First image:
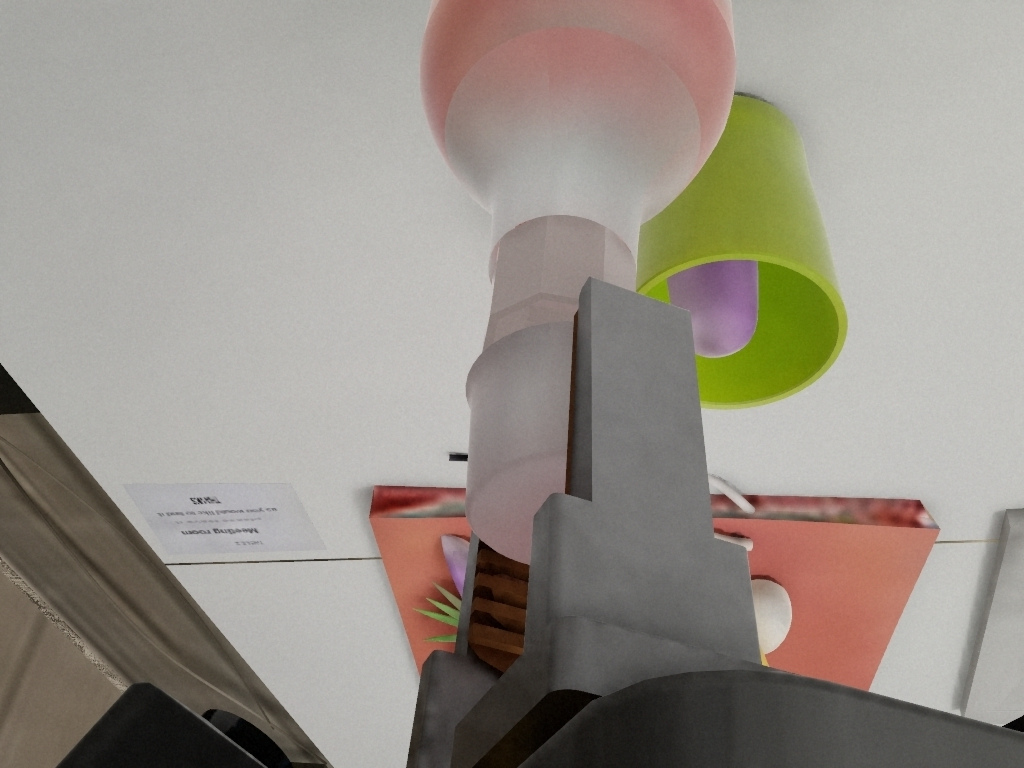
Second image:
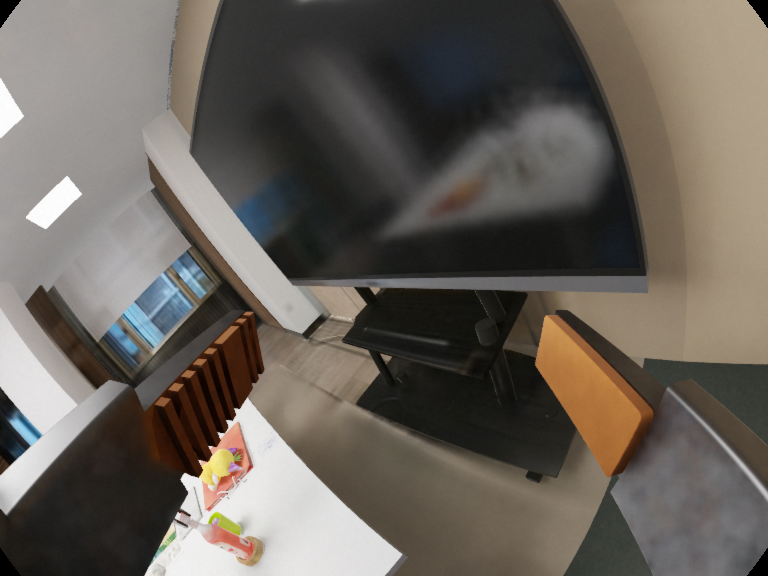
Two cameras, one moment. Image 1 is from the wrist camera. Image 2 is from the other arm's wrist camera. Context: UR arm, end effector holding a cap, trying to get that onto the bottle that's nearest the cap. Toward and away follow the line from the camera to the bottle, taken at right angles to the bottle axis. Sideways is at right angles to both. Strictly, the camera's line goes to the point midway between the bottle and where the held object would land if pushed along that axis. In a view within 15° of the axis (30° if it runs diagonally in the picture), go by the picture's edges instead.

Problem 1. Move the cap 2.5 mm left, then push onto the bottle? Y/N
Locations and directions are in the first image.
No. Swing the cap's tail end 4 degrees left, pivoting on its leading end. Then make that move, and push it straight on.
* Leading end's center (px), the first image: [569, 393]
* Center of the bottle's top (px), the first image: [556, 348]
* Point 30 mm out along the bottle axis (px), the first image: [544, 506]
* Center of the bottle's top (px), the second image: [191, 522]
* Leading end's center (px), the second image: [188, 521]
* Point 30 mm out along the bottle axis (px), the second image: [182, 517]
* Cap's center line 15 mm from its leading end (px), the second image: [183, 518]
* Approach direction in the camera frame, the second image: [0.55, 0.74, 0.40]
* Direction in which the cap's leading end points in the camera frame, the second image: [0.60, 0.69, 0.40]
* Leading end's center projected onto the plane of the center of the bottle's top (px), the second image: [190, 522]
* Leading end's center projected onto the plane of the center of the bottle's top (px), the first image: [572, 349]
